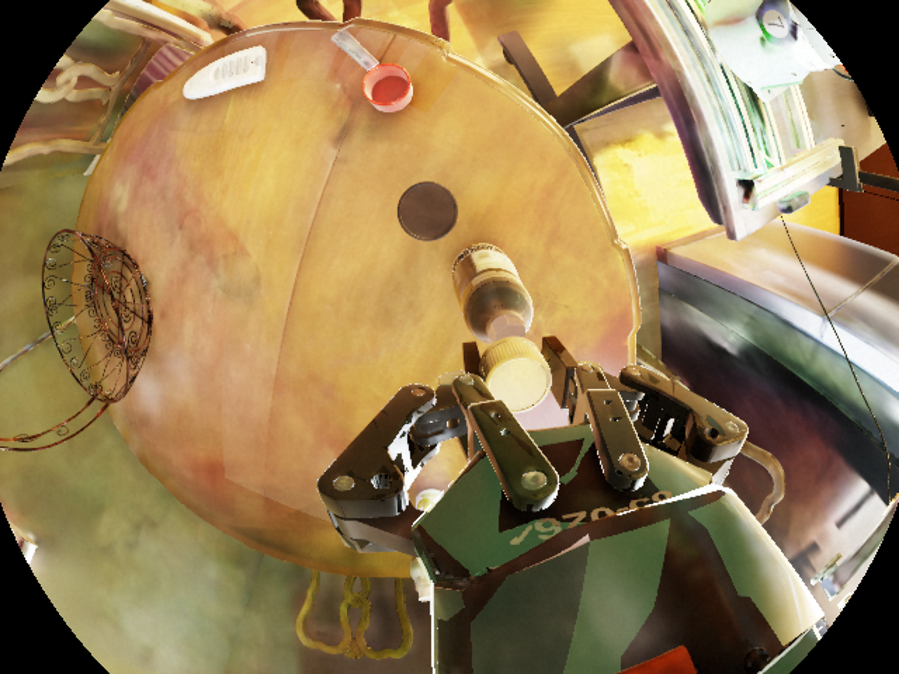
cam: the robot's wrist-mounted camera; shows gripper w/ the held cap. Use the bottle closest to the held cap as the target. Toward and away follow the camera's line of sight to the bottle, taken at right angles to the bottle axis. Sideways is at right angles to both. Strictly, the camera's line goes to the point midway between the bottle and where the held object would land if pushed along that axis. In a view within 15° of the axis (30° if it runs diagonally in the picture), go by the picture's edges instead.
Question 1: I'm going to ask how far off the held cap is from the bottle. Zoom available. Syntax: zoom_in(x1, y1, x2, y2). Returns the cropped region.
zoom_in(410, 280, 560, 430)
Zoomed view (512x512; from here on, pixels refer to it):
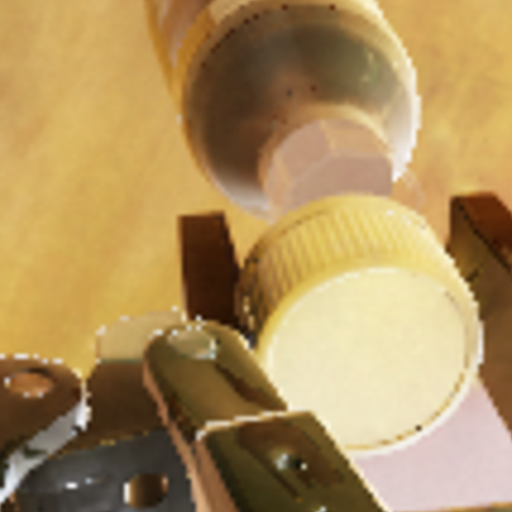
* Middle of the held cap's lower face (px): (343, 296)
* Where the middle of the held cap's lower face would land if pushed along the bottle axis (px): (305, 194)
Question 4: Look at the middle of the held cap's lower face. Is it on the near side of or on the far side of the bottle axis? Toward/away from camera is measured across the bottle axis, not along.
Near side
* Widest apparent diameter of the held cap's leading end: 221 px
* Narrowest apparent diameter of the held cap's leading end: 191 px
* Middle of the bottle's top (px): (351, 216)
